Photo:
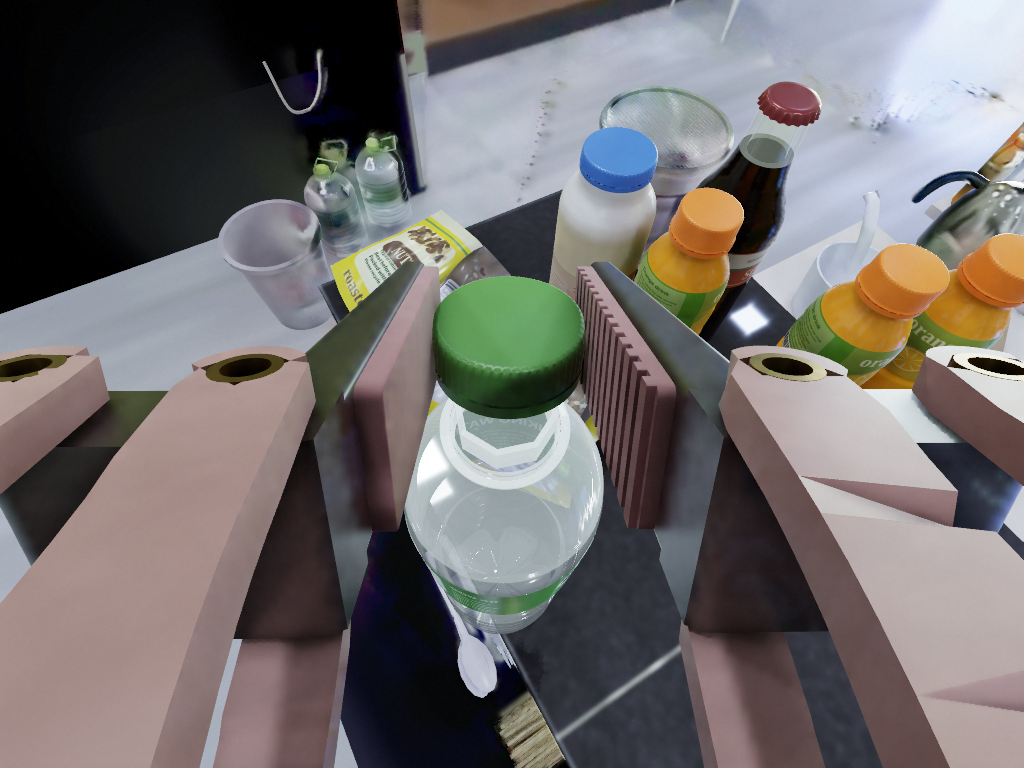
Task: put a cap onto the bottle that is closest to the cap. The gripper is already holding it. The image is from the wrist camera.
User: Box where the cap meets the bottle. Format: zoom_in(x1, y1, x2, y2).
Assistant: zoom_in(390, 230, 650, 490)
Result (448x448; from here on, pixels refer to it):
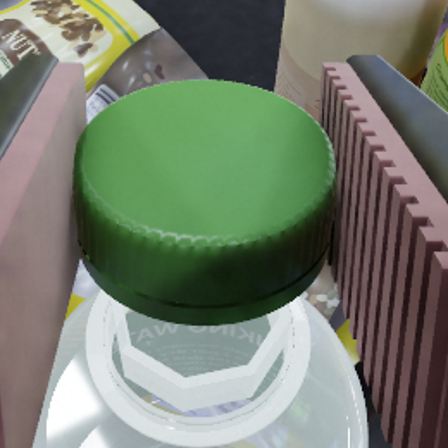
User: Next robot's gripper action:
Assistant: Tilt the cap's upper end 15° nearer to the camera, pivoting on its leading end. Shift the cap 1.9 mm nearer to the camera. Then guide it straight on.
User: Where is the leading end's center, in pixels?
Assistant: (203, 229)
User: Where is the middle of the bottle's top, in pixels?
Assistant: (199, 302)
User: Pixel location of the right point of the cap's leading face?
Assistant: (329, 233)
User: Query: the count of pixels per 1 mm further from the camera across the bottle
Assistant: 6.9
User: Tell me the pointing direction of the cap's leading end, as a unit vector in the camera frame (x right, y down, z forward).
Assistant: [-0.02, 0.70, 0.72]
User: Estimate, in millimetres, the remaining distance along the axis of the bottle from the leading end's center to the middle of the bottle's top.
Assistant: 14.9 mm
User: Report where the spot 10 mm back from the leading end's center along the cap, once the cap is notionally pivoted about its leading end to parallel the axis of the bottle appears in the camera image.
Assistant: (205, 180)
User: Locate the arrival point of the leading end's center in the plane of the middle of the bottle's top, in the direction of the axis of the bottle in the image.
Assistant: (201, 290)
